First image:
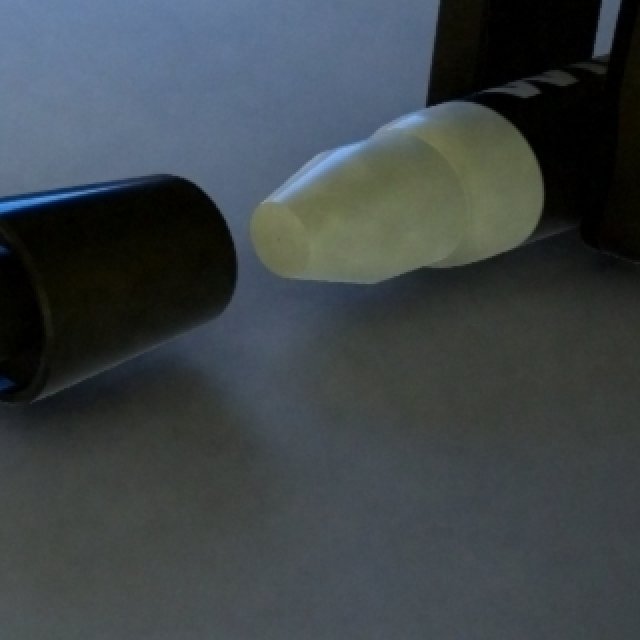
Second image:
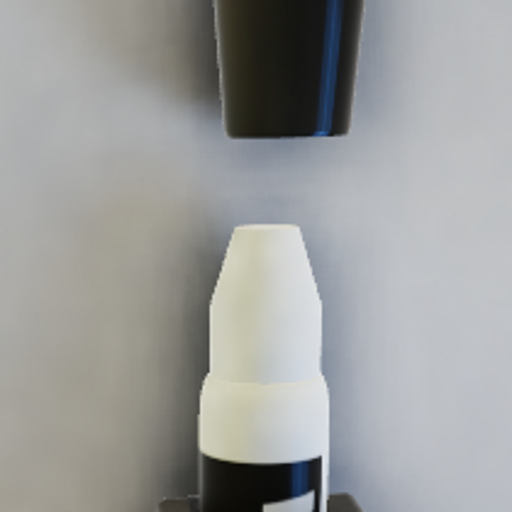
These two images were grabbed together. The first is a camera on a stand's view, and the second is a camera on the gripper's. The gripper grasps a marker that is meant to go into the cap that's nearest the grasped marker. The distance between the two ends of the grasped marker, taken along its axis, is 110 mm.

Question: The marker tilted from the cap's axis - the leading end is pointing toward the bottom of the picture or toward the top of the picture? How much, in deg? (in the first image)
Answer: 1° down
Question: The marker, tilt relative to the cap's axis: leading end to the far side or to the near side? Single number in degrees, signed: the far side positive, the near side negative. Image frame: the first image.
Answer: 1
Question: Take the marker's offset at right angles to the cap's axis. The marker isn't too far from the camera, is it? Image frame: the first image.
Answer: No, it isn't.
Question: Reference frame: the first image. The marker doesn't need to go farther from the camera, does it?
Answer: Yes, it does.
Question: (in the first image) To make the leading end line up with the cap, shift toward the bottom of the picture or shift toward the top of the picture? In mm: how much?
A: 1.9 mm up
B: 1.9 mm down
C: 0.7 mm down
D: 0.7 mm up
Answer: A
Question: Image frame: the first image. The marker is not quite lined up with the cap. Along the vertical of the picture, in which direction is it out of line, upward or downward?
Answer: Downward
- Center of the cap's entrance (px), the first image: (180, 248)
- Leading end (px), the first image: (279, 239)
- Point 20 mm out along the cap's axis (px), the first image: (325, 206)
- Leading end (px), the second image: (266, 227)
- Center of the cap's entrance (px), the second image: (286, 133)
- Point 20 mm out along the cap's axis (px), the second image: (283, 297)
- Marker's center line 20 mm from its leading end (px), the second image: (264, 383)
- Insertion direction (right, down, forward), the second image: [-0.02, -0.94, -0.35]
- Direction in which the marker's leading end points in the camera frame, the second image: [-0.02, -0.95, -0.32]
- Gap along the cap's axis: 11.2 mm
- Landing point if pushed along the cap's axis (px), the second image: (268, 133)
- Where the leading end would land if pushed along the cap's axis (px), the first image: (195, 264)
